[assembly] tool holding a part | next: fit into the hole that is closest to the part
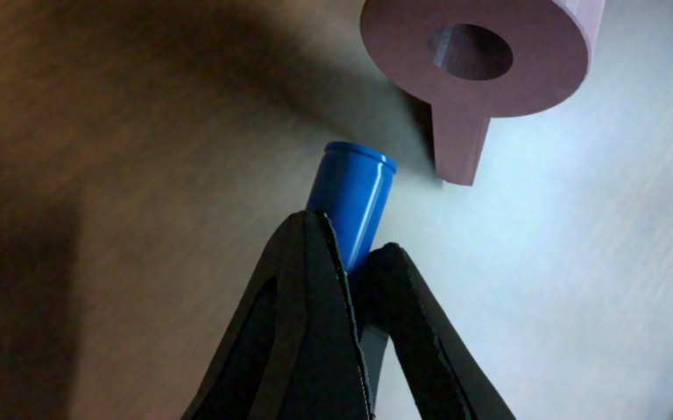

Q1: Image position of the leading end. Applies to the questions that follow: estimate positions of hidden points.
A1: (361, 156)

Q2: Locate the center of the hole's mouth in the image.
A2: (468, 53)

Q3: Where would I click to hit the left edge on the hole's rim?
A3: (426, 40)

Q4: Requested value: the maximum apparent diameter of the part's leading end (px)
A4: 75

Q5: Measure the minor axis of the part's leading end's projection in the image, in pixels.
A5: 20

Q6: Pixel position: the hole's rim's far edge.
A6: (458, 77)

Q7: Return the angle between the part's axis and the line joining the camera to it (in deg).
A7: 75

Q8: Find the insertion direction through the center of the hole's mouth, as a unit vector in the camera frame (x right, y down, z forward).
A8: [0.32, -0.88, 0.34]

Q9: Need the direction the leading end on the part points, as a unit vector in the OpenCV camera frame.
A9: [0.31, -0.94, 0.17]

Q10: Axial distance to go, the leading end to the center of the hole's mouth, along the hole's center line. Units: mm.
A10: 35.7 mm

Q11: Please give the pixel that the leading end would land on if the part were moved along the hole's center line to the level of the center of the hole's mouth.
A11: (410, 17)

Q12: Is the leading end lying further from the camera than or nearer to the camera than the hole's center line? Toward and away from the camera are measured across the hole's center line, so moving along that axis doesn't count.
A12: nearer

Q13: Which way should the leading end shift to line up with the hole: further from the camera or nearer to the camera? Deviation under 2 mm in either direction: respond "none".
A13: further

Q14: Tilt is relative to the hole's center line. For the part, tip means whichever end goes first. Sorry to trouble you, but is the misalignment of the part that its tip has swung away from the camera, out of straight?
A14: No

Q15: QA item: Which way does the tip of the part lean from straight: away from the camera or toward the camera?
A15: The tip leans 10° toward the camera.

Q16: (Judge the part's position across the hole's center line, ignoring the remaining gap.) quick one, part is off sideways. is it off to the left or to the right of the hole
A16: to the left
